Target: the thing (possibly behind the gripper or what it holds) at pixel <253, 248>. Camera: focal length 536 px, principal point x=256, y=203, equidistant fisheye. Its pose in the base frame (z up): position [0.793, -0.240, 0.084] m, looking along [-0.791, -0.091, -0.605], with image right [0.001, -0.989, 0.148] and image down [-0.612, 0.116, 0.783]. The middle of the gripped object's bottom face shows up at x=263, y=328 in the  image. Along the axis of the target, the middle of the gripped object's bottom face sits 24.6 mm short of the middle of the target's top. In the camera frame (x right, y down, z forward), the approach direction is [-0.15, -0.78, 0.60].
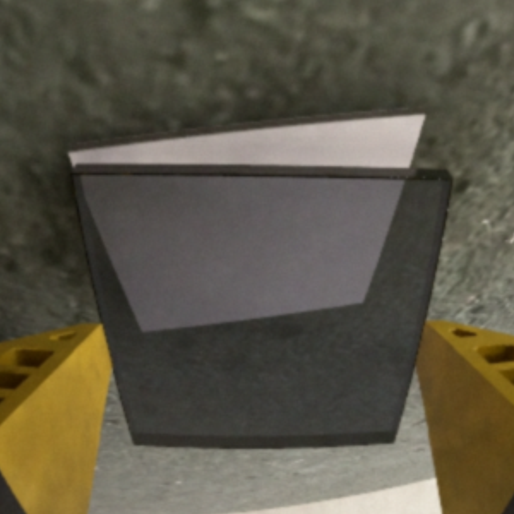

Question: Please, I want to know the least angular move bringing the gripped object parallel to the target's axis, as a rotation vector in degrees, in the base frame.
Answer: [8, -24, 0]

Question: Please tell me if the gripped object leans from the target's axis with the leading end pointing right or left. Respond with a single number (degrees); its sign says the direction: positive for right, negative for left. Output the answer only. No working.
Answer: +6

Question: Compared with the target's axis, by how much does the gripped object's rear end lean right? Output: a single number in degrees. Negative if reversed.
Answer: -6

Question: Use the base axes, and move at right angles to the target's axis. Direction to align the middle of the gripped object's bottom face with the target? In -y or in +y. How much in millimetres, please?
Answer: -y, 0.9 mm

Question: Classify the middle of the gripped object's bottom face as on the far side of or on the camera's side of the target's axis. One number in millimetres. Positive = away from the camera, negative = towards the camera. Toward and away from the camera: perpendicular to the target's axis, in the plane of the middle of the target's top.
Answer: -0.1

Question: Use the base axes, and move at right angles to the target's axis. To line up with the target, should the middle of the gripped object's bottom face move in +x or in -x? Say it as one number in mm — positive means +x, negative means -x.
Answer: 0.0

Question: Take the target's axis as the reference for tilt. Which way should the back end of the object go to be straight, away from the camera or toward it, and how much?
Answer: Away from the camera, 24 degrees.

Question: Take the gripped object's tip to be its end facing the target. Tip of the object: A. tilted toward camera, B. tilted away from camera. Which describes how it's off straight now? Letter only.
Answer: B

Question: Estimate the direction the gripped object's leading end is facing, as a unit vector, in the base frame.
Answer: [-0.40, -0.14, -0.91]

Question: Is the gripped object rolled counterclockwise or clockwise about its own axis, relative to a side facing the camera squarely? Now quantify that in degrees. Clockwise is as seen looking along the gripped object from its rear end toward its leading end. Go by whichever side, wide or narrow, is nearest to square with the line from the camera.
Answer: 0°
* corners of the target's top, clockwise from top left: x=66, y=151, x=427, y=114, x=363, y=302, x=140, y=332
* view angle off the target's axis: 57°
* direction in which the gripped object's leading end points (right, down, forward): [0.00, -0.48, 0.88]
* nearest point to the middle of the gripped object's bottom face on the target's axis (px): x=267, y=328
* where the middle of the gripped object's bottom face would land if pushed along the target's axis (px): x=250, y=248
